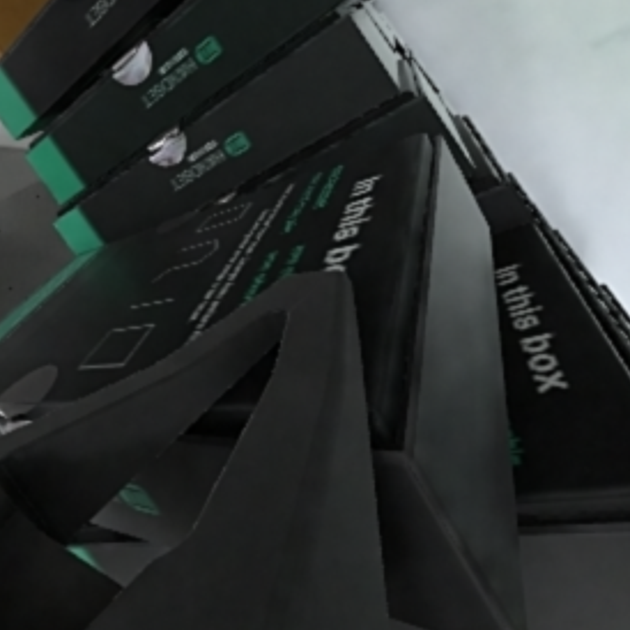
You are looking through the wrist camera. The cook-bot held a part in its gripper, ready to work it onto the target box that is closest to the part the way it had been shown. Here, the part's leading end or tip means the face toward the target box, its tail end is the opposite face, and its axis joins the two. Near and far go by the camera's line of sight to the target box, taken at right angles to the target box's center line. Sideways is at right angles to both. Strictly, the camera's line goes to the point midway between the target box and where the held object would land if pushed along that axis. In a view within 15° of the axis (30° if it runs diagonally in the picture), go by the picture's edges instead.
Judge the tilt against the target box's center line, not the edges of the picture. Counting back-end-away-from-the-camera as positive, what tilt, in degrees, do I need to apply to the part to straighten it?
-8.7 degrees

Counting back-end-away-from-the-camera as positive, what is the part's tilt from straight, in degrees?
8.7 degrees

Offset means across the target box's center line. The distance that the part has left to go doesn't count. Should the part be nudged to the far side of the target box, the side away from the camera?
Yes

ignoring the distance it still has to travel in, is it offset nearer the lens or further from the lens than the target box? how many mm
nearer the lens, 2 mm

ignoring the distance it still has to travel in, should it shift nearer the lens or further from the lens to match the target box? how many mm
further from the lens, 2 mm

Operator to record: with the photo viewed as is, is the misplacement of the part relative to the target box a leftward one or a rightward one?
Leftward

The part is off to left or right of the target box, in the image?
Left

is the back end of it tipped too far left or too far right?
left

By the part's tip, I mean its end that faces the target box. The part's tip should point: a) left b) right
a

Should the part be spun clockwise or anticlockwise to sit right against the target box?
anticlockwise

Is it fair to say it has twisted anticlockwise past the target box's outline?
No

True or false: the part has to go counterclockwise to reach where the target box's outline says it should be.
True.
